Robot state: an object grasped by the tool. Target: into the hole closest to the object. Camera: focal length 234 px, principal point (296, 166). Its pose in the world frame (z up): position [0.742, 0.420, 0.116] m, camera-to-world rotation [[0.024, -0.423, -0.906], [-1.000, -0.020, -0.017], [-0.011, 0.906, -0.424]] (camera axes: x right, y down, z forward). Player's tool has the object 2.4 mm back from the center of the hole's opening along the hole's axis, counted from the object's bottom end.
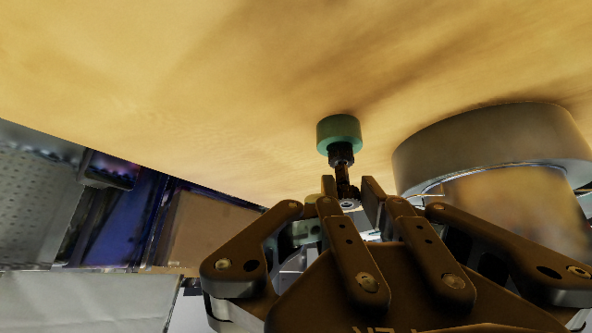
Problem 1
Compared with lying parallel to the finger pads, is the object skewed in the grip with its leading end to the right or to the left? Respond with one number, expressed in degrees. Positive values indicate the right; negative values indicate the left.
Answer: 0

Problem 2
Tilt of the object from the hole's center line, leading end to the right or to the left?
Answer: Left

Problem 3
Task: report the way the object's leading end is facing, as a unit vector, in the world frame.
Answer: [-0.19, -0.01, -0.98]

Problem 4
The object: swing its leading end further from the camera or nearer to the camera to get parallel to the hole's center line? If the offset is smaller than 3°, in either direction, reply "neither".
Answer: Nearer

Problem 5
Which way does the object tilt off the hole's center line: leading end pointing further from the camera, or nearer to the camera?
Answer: Further

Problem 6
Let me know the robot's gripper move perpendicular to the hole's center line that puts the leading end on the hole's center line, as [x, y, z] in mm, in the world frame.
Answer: [2.8, 1.0, 0.0]

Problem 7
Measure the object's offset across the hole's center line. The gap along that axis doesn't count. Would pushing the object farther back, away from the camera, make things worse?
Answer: Yes

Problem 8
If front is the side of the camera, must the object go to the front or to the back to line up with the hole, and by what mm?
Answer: To the front, 3 mm.

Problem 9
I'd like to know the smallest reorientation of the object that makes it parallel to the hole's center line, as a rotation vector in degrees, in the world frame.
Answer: [1, -11, 0]

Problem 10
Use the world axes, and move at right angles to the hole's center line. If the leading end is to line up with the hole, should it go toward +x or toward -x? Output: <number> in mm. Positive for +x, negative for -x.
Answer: 3

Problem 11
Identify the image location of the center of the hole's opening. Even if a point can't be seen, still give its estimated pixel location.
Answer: (339, 147)

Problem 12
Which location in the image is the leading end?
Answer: (340, 152)

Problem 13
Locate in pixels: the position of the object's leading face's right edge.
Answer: (352, 150)

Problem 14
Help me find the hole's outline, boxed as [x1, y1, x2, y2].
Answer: [326, 140, 353, 154]

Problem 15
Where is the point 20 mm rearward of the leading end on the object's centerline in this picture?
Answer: (342, 171)

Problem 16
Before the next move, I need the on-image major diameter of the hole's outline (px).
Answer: 27

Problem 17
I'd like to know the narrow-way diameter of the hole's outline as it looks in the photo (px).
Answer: 13

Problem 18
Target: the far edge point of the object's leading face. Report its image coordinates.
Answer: (340, 159)

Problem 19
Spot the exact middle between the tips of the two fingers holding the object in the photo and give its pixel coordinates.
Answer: (345, 187)

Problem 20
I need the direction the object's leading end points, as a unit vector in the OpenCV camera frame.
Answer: [0.02, -0.81, 0.59]

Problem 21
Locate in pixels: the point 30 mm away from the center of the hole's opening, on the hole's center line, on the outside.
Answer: (342, 181)

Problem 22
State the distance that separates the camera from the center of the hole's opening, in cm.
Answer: 19.7 cm

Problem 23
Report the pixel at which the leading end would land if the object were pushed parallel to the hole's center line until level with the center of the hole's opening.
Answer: (340, 149)

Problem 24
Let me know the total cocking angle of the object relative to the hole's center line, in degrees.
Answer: 11
